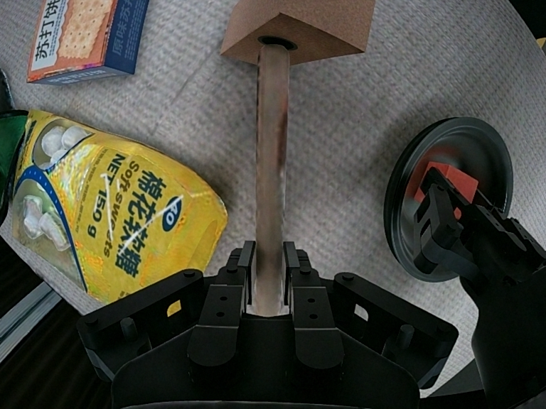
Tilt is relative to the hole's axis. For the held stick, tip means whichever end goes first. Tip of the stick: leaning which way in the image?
Left
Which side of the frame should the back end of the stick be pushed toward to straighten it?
Left
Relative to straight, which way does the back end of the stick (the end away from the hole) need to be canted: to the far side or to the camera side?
Far side
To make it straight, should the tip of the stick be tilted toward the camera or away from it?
The tip should be tilted 2° toward the camera.
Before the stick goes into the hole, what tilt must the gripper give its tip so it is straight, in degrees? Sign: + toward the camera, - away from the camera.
+2°
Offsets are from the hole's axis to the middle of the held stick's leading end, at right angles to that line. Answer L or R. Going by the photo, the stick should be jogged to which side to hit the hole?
R
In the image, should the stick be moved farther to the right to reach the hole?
Yes
